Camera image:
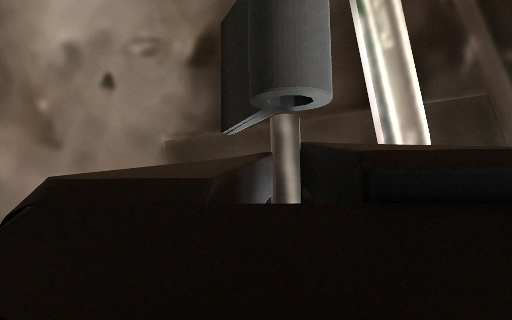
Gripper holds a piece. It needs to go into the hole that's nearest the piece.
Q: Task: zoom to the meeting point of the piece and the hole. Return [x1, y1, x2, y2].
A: [210, 80, 390, 260]
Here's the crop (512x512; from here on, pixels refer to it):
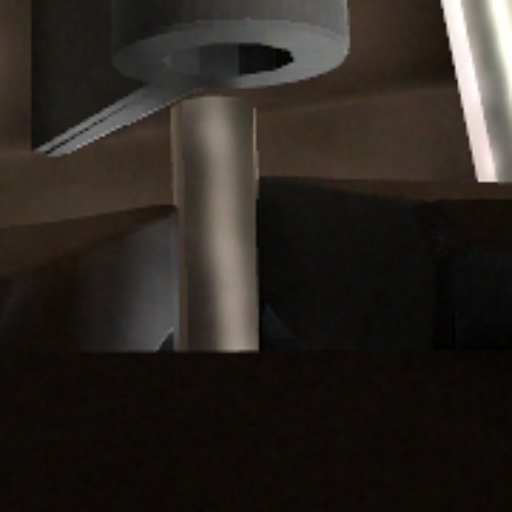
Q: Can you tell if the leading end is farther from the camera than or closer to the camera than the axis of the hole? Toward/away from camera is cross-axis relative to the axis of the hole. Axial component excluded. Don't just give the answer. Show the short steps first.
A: Leading end at [213, 108], hole at [228, 60]
Gap along the axis ≈ 2.3 mm
Pushed straight in, it lands at [212, 84]
Its miss has a component of 23.8 px farther from the camera
Scale that way ≈ 2.77 px/mm
Offset = 23.8 / 2.77 = 8.6 mm
=> farther
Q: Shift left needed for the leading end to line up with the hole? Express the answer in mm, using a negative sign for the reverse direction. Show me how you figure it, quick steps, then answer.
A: Leading end at [213, 108], hole at [228, 60]
Gap along the axis ≈ 2.3 mm
Pushed straight in, it lands at [212, 84]
Its miss has a component of 16.8 px left
Scale that way ≈ 10.92 px/mm
Offset = 16.8 / 10.92 = 1.5 mm
=> -1.5
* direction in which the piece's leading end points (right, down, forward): [-0.02, -0.98, 0.22]
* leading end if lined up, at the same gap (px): [229, 86]
